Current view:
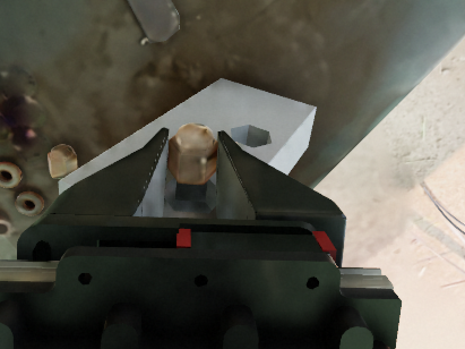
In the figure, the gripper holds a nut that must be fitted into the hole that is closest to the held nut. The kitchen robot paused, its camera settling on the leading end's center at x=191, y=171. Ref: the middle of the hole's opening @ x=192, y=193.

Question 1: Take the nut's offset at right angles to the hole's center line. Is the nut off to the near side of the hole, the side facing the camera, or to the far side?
far
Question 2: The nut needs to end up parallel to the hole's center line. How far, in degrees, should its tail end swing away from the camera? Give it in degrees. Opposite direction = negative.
5
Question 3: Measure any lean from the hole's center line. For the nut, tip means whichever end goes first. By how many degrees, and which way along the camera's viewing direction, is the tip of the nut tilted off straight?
5° away from the camera
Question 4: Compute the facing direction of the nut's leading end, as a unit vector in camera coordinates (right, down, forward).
[-0.10, 0.86, 0.49]
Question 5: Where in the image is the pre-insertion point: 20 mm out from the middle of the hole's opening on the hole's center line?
x=196, y=149
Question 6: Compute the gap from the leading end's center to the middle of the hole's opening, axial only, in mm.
6.5
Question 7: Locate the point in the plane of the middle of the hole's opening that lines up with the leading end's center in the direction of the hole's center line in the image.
x=190, y=184
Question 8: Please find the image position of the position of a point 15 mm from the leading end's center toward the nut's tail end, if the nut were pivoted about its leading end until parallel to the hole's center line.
x=194, y=138
